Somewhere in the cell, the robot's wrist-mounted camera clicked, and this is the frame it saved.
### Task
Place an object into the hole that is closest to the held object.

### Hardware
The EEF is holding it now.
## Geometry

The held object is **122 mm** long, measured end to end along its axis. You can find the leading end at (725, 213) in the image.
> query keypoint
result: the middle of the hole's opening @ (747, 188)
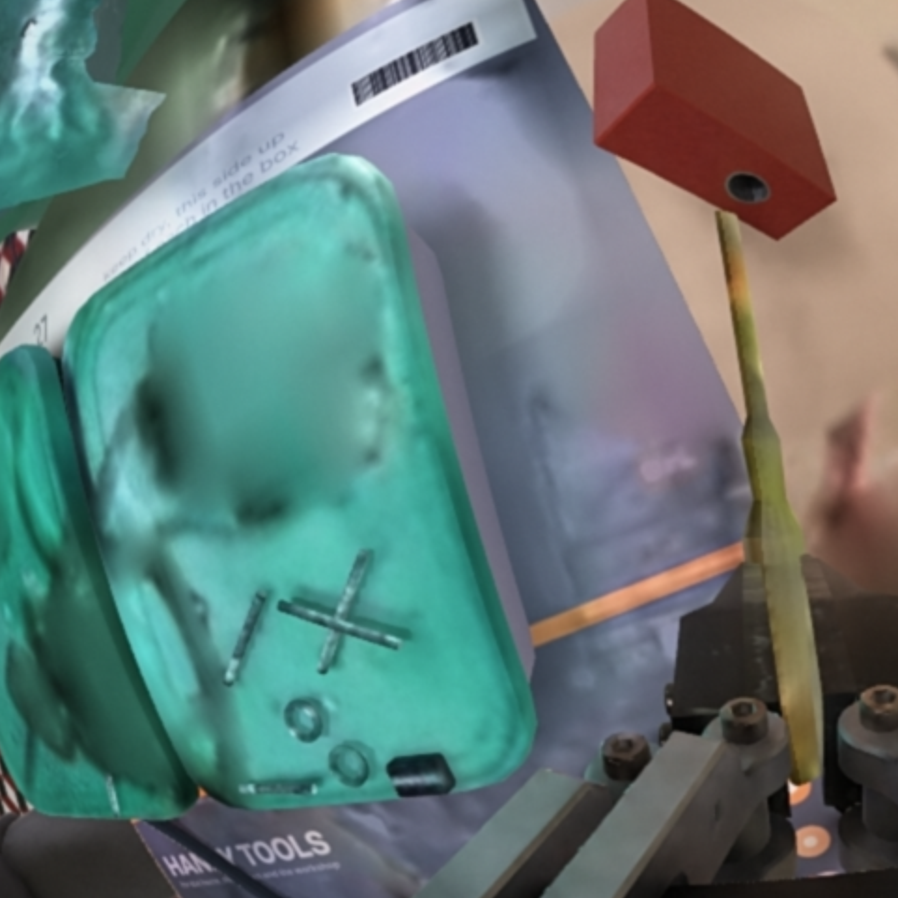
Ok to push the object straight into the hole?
No. Swing the object's rear end 15° towards the camera, pivoting on its leading end. Shift the object 5.7 mm right and 4.4 mm towards the camera. Then slide it straight in.
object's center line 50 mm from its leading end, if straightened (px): (756, 412)
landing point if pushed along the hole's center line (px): (724, 206)
